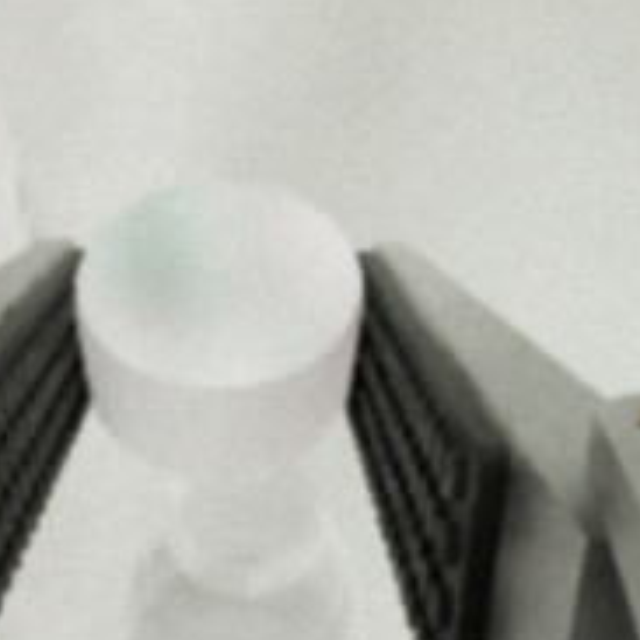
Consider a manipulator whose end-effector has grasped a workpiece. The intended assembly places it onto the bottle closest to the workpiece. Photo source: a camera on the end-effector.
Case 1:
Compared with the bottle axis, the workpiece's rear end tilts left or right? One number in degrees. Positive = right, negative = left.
0
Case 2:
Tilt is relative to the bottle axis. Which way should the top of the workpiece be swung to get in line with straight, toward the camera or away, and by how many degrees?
Toward the camera, 10°
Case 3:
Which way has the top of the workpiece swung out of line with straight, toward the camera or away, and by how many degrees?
Away from the camera, 10°
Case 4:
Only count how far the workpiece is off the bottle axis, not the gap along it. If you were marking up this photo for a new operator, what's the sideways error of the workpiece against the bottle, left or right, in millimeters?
Left, 4.6 mm
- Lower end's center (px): [218, 379]
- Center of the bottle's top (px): [246, 490]
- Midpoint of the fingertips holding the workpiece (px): [219, 327]
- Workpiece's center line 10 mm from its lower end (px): [218, 327]
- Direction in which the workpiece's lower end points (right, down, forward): [0.03, 0.54, 0.84]
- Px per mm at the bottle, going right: 6.2
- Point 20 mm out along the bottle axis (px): [250, 436]
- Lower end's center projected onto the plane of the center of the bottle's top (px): [218, 489]
